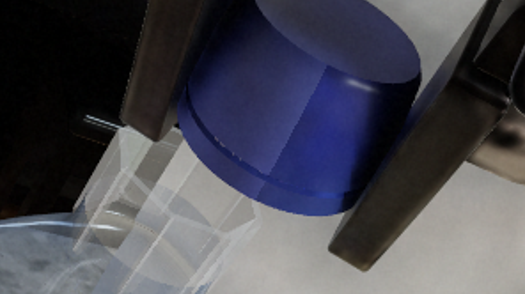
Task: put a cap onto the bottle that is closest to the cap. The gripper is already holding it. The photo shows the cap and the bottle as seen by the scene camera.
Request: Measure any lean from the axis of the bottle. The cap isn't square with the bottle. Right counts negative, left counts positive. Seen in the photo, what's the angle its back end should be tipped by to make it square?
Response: -7°
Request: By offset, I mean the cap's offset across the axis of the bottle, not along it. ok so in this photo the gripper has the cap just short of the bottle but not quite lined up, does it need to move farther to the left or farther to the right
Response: farther to the left
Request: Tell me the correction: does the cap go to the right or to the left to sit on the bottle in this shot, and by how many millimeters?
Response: To the left, 7 millimeters
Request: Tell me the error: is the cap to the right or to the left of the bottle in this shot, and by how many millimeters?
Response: To the right, 7 millimeters
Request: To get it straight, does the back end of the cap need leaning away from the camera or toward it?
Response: Away from the camera
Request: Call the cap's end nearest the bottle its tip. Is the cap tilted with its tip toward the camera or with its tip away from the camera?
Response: It's tilted 9° with its tip away from the camera.
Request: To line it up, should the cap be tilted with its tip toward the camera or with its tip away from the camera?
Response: Tilt it 9° with its tip toward the camera.
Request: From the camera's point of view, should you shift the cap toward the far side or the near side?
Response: The near side
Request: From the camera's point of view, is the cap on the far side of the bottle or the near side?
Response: The far side
